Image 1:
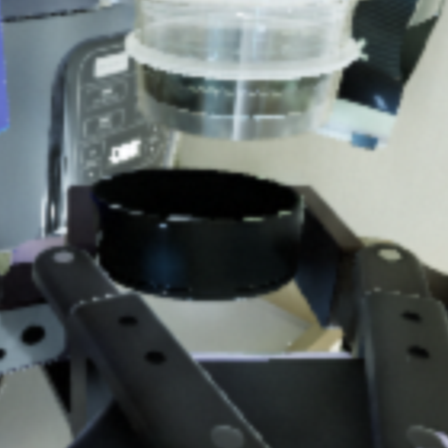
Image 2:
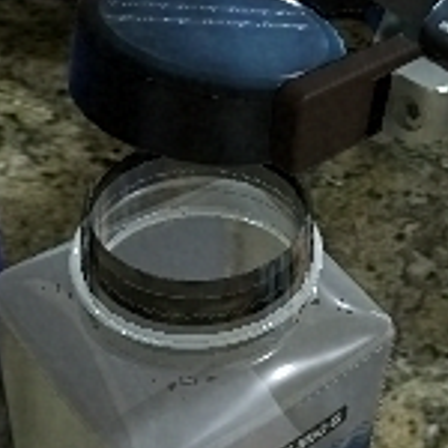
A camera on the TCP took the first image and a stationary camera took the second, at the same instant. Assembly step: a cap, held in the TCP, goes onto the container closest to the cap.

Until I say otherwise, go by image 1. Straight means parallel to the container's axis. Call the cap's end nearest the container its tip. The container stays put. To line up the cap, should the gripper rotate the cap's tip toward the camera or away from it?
Rotate the tip 12.4° toward the camera.

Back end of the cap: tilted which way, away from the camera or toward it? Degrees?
Toward the camera, 12.4°

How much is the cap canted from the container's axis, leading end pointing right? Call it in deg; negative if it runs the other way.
-0.6

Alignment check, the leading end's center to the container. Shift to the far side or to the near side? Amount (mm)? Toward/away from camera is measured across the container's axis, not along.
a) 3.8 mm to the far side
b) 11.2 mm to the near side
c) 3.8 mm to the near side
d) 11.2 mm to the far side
d

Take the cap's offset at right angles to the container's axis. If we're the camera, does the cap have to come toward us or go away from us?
away from us
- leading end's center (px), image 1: (194, 190)
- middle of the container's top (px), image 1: (232, 106)
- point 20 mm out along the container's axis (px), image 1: (226, 175)
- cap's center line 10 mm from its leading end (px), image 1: (192, 226)
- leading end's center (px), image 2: (204, 99)
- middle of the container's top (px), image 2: (202, 203)
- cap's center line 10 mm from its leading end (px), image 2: (211, 60)
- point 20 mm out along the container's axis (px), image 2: (203, 138)
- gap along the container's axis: 19.6 mm
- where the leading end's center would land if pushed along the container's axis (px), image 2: (203, 162)
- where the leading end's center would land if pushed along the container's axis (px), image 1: (198, 119)
